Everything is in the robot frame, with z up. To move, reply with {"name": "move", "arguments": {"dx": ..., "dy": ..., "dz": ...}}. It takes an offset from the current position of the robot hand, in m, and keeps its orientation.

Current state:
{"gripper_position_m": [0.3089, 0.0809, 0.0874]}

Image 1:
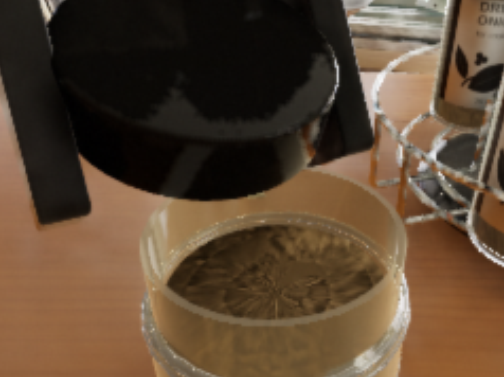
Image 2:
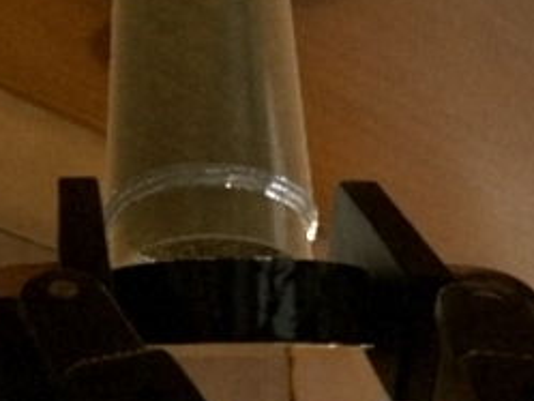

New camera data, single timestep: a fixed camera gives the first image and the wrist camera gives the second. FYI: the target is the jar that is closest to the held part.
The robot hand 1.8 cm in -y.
{"name": "move", "arguments": {"dx": 0.0000, "dy": -0.0180, "dz": 0.0000}}
